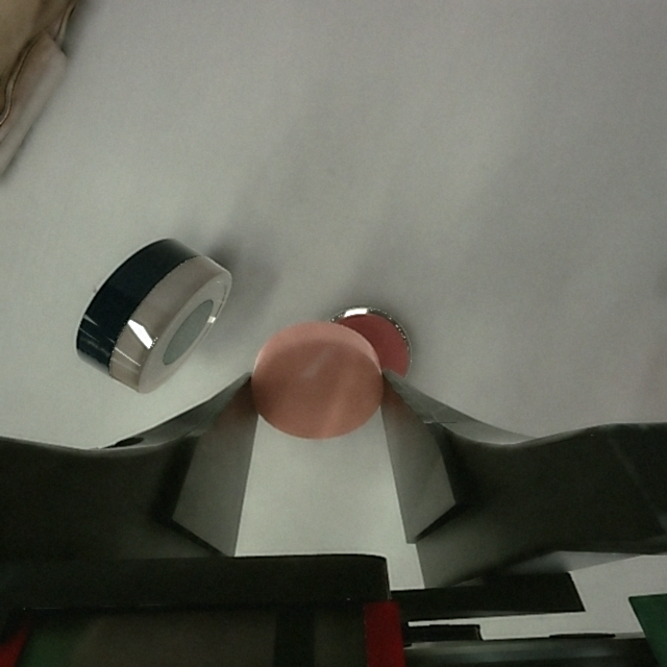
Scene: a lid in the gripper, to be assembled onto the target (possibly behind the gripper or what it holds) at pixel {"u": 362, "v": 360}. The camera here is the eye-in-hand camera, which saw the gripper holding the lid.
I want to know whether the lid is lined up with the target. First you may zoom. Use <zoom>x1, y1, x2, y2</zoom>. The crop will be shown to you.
<zoom>190, 240, 460, 510</zoom>
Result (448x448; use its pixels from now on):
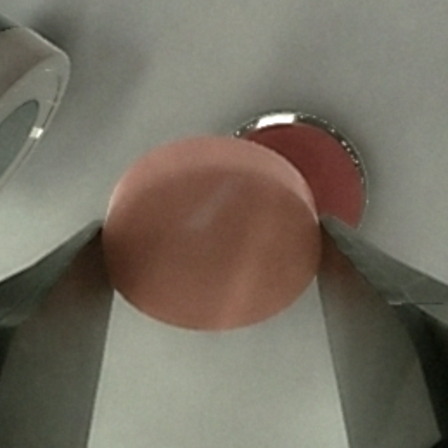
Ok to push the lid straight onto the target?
No. Swing the lid's tail end 21° toward the camera, pivoting on its leading end. Move the lid 22.5 mm right and 3.4 mm away from the camera. Then slide it straight on.
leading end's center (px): (212, 224)
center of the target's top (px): (287, 200)
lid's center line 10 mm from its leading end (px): (212, 249)
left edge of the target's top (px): (211, 209)
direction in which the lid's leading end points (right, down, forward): [-0.03, -0.53, 0.85]
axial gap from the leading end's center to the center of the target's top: 26.1 mm
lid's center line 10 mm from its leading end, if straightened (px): (211, 237)
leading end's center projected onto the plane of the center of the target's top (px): (215, 198)
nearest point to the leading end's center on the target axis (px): (296, 226)
